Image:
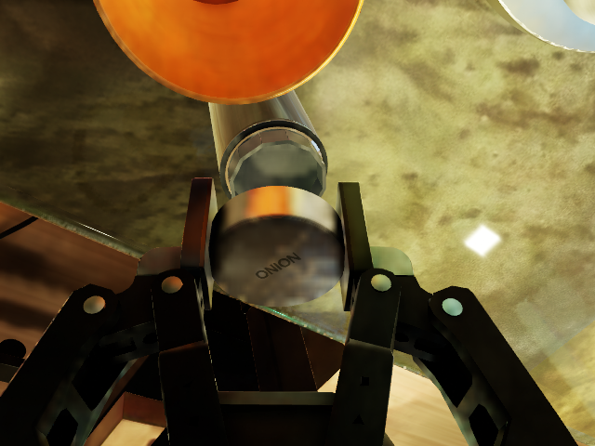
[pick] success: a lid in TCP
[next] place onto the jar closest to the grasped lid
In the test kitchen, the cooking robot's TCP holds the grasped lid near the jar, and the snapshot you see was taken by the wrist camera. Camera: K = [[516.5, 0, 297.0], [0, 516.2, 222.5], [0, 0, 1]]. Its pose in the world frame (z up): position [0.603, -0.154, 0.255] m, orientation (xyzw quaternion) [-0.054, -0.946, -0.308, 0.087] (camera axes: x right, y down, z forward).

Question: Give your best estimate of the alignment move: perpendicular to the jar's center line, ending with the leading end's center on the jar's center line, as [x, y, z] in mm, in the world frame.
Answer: [-6.1, 0.5, 0.0]
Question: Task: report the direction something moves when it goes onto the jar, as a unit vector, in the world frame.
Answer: [0.00, 0.00, -1.00]
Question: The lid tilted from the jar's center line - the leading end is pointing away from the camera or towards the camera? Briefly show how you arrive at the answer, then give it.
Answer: Leading end at [277, 236]
10 mm back along its center line: [277, 259]
If it were straight, that would be at [282, 255]
The difference has a component of 2.4 px away from the camera
At about 2.44 px/mm, that's 2.4 / 2.44 = 1.0 mm
Its rear end leans asin(1.0 / 10) = 6° that way, so its leading end points towards the camera
Answer: Towards
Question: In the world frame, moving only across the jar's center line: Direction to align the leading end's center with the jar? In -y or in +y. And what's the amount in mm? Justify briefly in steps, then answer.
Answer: Move right ≈ 5.9 mm, along [-0.99, -0.17, 0.00]
Move away from the camera ≈ 1.5 mm, along [-0.17, 0.99, 0.00]
y: 5.9 × -0.17 + 1.5 × 0.99 = 0.5 mm
Answer: +y, 0.5 mm
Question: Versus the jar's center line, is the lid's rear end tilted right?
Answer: No
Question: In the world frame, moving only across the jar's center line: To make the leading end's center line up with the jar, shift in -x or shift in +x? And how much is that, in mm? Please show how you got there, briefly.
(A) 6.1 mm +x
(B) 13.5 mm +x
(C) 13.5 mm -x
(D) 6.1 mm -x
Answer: Move right ≈ 5.9 mm, along [-0.99, -0.17, 0.00]
Move away from the camera ≈ 1.5 mm, along [-0.17, 0.99, 0.00]
x: 5.9 × -0.99 + 1.5 × -0.17 = -6.1 mm
Answer: D
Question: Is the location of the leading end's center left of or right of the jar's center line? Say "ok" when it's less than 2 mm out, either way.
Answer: Left
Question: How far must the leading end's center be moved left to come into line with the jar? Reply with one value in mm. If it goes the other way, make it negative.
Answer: -5.9
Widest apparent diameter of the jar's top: 98 px
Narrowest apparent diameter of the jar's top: 82 px
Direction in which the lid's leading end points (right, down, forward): [-0.03, -0.69, 0.72]
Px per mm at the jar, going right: 2.6
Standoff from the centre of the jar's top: 32.1 mm
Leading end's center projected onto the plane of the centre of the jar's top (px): [263, 186]
